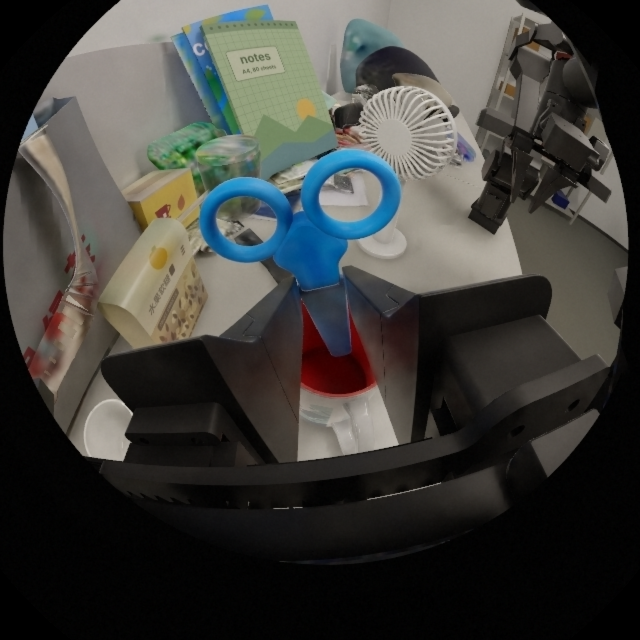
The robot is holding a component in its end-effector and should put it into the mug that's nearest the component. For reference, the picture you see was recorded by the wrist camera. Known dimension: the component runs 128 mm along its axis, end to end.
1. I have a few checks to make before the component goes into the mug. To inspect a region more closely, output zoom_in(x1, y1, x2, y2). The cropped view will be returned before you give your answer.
zoom_in(150, 250, 410, 510)
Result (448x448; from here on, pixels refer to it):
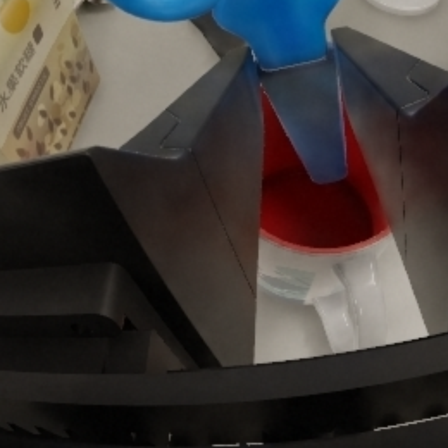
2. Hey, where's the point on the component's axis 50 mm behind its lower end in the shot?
(308, 104)
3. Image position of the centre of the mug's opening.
(322, 150)
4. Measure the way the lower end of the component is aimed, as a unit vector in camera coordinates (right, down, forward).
[0.19, 0.50, 0.85]
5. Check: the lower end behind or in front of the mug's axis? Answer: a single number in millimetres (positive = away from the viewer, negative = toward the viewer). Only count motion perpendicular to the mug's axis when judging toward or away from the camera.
-10.1
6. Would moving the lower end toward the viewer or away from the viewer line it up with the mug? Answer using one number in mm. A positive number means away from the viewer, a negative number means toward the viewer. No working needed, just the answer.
10.1
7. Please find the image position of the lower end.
(330, 176)
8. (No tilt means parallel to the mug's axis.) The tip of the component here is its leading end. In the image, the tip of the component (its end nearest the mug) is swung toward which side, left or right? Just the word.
right
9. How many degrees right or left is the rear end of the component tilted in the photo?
13° left.
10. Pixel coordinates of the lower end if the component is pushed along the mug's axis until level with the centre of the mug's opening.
(330, 176)
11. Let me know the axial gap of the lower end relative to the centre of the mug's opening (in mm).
0.6 mm
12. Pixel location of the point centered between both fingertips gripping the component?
(287, 59)
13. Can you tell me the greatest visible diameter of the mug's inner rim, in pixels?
201 px
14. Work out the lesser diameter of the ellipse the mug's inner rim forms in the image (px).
175 px
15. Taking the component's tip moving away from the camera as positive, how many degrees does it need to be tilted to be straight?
-6°
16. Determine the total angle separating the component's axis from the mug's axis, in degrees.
14 deg
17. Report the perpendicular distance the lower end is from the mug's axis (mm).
11.3 mm
